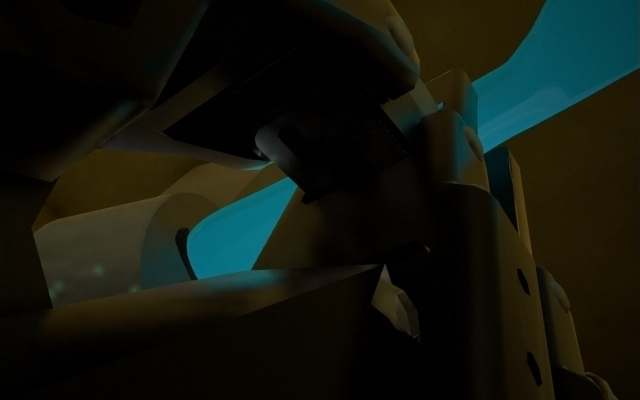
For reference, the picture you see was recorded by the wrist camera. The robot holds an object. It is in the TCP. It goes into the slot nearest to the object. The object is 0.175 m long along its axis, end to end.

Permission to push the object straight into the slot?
Not yet. Swing the object's tail end 18° down in the image, pivoting on its leading end. Move the object 1.8 mm farther from the camera. Then slide it straight in.
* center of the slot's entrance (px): (200, 274)
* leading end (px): (201, 276)
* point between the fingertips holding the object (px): (446, 141)
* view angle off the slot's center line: 53°
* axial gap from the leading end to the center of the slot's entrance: 1.7 mm
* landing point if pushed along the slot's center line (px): (196, 277)
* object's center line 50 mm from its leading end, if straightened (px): (378, 250)
